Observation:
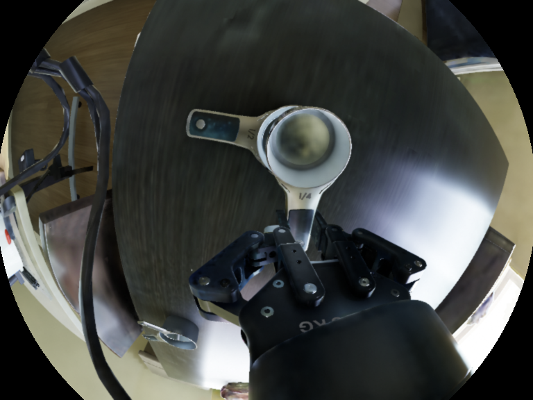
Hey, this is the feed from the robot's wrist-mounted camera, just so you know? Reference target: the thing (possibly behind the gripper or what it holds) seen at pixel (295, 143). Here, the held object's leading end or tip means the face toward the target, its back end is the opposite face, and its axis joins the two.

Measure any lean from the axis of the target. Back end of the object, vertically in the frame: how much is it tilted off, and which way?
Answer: 14.9°, down
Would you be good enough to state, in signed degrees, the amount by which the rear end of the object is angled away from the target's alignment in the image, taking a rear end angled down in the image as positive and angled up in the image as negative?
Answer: +14.9°
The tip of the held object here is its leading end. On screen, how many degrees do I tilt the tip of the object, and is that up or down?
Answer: 14.9°, down
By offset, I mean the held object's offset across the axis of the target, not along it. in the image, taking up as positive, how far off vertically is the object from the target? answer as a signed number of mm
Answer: +5 mm
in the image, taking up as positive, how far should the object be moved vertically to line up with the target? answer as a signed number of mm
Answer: -5 mm
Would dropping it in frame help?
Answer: Yes
